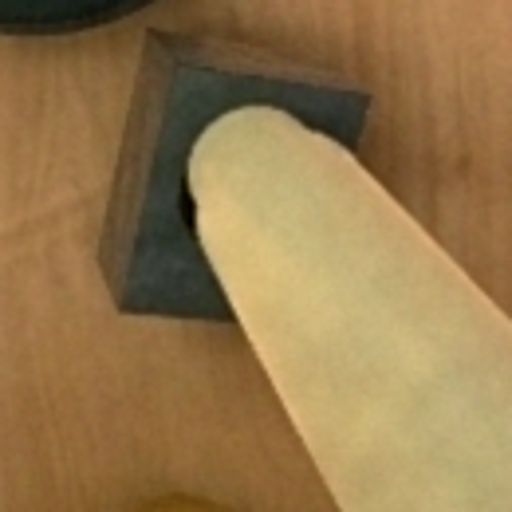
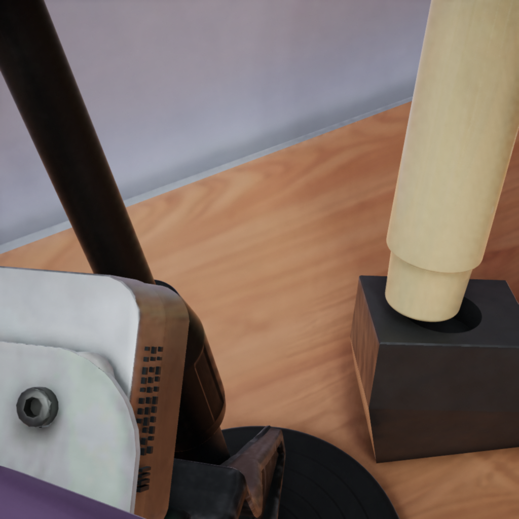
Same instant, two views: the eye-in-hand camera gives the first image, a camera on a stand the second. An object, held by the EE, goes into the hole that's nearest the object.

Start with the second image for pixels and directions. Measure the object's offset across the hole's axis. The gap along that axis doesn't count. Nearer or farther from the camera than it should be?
nearer

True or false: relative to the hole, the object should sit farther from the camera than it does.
True

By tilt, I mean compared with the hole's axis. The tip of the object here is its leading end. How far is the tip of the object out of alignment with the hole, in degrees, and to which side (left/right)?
2.0 degrees, left

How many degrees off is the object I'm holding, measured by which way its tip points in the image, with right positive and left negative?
-2.0°
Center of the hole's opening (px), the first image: [245, 195]
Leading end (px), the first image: [250, 165]
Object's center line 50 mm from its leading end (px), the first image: [336, 286]
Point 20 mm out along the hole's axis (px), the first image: [276, 235]
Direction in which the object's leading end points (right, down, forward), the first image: [-0.31, -0.35, 0.89]
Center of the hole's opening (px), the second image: [440, 310]
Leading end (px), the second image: [421, 302]
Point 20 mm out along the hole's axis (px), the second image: [451, 258]
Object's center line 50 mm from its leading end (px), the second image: [452, 166]
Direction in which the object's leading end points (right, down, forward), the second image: [-0.11, 0.86, 0.50]
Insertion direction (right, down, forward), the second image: [-0.08, 0.87, 0.49]
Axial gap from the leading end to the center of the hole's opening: 4.3 mm
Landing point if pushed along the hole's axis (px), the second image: [419, 313]
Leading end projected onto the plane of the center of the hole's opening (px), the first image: [243, 157]

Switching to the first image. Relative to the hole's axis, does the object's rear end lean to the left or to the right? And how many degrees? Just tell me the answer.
Left, 1.1°
